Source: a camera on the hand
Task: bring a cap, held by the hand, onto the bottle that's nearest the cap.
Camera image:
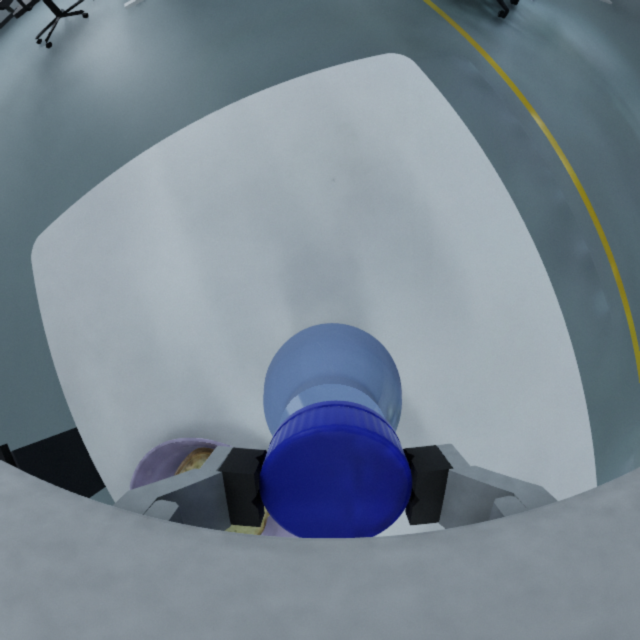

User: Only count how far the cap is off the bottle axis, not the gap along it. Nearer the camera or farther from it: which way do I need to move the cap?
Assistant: Nearer the camera.
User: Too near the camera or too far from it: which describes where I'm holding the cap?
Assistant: Too far from it.
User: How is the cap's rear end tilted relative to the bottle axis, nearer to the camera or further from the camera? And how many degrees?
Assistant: 5.4° further
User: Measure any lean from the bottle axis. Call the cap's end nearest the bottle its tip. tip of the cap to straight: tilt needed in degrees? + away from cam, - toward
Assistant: +5.4°
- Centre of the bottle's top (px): (334, 436)
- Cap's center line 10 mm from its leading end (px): (335, 478)
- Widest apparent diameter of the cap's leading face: 132 px
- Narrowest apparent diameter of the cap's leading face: 111 px
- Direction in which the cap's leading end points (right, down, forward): [0.04, -0.06, 1.00]
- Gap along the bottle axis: 0.45 cm
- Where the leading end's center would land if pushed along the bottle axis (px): (334, 455)
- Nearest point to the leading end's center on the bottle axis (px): (334, 441)
